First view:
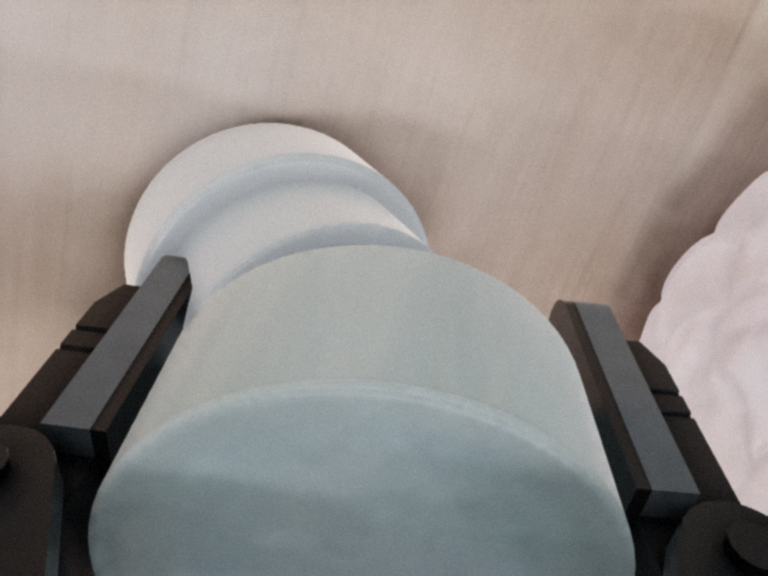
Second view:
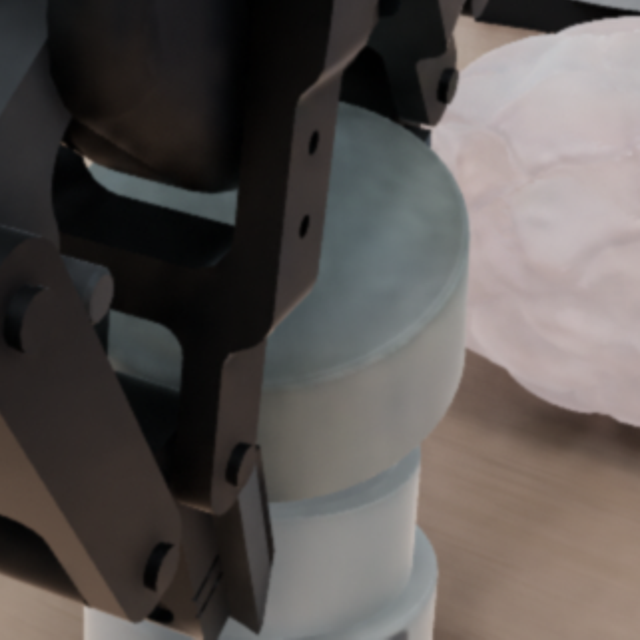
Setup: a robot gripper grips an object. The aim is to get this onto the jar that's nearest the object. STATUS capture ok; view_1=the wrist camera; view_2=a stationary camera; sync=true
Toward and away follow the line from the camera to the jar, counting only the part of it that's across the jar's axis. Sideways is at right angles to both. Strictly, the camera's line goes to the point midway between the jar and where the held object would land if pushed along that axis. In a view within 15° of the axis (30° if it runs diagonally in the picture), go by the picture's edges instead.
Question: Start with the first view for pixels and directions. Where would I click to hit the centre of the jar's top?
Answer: [332, 363]
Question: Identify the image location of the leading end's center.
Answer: [372, 426]
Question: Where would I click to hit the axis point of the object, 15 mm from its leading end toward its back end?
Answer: [363, 525]
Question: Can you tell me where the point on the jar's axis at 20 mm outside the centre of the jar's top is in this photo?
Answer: [387, 453]
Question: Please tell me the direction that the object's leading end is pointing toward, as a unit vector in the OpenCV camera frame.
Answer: [0.05, -0.53, 0.84]
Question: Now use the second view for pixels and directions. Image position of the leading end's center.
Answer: [271, 343]
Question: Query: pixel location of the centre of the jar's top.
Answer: [265, 439]
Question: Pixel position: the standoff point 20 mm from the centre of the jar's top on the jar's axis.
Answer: [270, 308]
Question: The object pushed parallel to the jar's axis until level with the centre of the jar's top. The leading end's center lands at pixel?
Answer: [267, 438]
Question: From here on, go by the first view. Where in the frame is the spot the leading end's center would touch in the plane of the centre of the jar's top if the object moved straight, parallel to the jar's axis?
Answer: [334, 363]
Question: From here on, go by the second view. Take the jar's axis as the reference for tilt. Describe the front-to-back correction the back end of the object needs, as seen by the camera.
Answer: Leaning away from the camera
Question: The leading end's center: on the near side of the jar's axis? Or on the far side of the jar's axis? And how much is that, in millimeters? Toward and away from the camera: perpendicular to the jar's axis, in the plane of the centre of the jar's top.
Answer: 0.2 mm to the far side
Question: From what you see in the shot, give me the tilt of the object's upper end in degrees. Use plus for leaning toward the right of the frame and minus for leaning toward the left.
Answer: -5°
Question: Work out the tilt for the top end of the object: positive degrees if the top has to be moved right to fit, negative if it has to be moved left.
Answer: +5°
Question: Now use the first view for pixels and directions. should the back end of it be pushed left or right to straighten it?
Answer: right
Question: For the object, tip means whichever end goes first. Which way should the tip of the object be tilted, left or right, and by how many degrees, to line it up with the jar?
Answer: Left, 25 degrees
